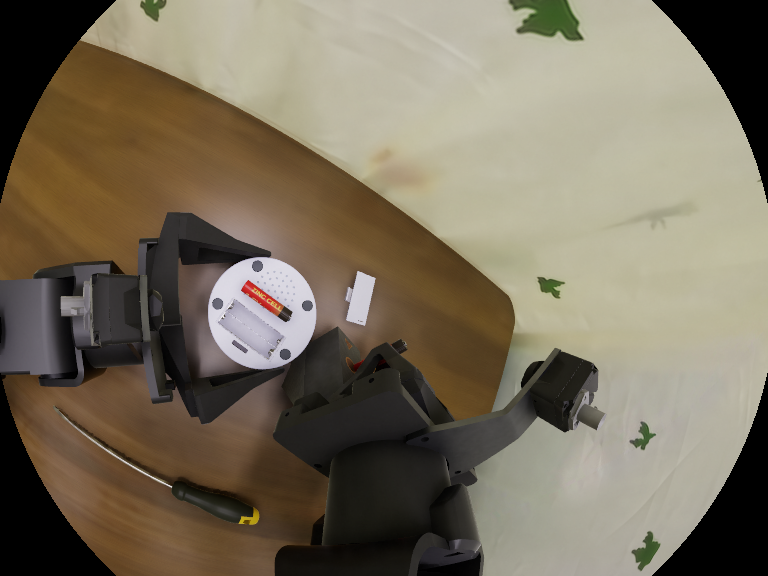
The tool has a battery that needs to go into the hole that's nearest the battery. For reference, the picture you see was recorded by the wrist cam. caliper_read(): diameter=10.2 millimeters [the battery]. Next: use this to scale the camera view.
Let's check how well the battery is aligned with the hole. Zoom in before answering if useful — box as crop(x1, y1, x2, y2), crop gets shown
crop(300, 320, 400, 420)
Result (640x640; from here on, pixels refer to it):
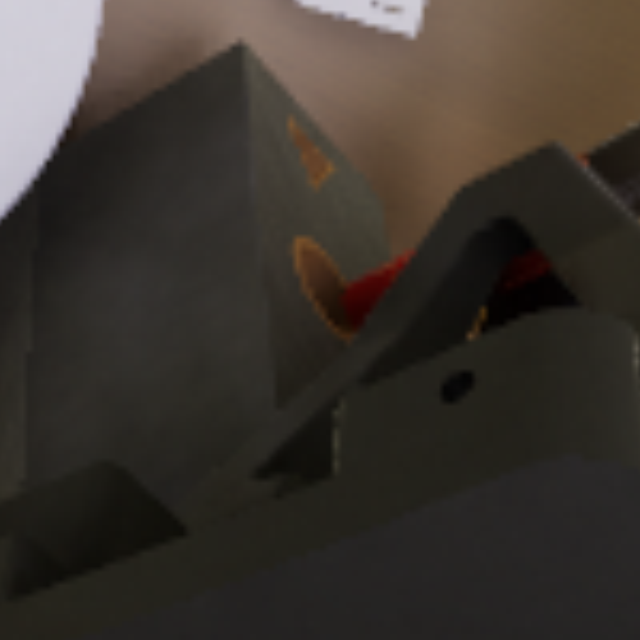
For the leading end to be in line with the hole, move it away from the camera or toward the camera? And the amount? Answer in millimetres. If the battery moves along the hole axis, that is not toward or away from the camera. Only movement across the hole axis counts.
Hard to tell from this view: somewhere between 7 mm toward and 4 mm away. A closer look or another angle would help.
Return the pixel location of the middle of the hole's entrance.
(328, 289)
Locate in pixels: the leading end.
(362, 323)
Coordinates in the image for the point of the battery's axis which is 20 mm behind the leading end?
(501, 248)
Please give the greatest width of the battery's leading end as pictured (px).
83
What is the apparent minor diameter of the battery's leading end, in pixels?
27
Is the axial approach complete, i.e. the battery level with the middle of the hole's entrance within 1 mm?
yes
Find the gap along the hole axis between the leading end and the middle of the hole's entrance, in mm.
0
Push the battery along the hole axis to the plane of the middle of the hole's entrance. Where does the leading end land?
(360, 325)
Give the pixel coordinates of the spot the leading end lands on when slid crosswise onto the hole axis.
(330, 288)
